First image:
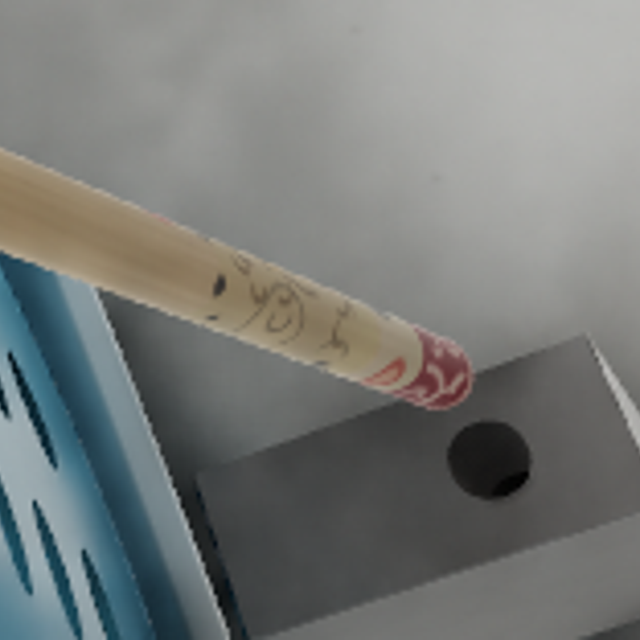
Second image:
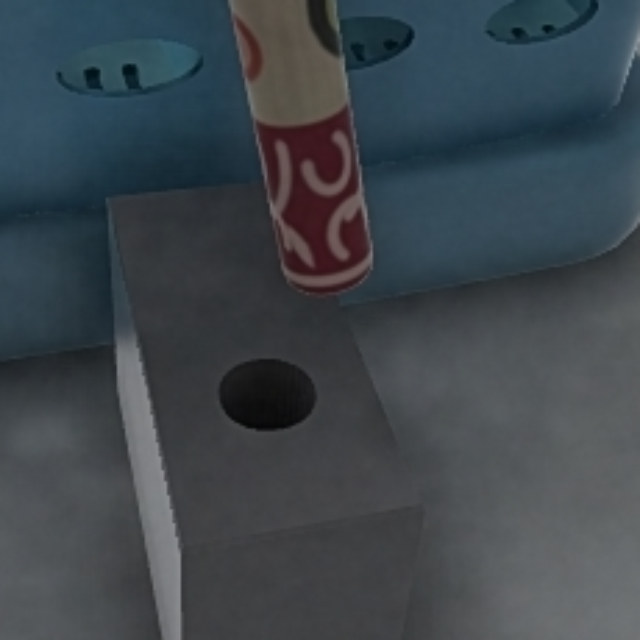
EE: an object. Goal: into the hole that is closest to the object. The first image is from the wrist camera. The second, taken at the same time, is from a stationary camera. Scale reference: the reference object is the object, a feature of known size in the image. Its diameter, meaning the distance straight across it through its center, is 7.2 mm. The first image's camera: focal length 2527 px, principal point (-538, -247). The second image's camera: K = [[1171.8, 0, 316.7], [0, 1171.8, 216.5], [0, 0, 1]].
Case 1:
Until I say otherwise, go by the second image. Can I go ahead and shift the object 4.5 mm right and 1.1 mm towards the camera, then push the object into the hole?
No. That move goes the wrong way. Swing the object's upper end 12 degrees right and 5 degrees towards the camera, pivoting on its lower end. Move the object 4.5 mm left and 1.1 mm towards the camera. Then push it straight in.
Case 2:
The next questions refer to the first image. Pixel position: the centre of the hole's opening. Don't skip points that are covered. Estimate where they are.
(489, 459)
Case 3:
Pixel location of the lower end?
(441, 375)
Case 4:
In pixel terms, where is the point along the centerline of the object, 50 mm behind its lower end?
(245, 297)
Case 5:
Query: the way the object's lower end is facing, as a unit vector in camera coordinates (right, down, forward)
[0.63, 0.31, 0.71]
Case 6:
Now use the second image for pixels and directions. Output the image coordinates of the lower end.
(329, 274)
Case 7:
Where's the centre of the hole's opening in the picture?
(267, 393)
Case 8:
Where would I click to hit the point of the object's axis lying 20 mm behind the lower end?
(290, 46)
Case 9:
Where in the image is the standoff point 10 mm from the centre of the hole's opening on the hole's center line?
(272, 307)
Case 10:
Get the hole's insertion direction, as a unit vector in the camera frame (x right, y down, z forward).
[-0.06, 0.79, 0.61]
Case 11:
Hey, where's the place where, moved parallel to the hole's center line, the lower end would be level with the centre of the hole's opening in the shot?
(319, 388)
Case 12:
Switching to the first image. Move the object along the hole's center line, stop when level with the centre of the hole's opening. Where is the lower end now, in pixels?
(475, 419)
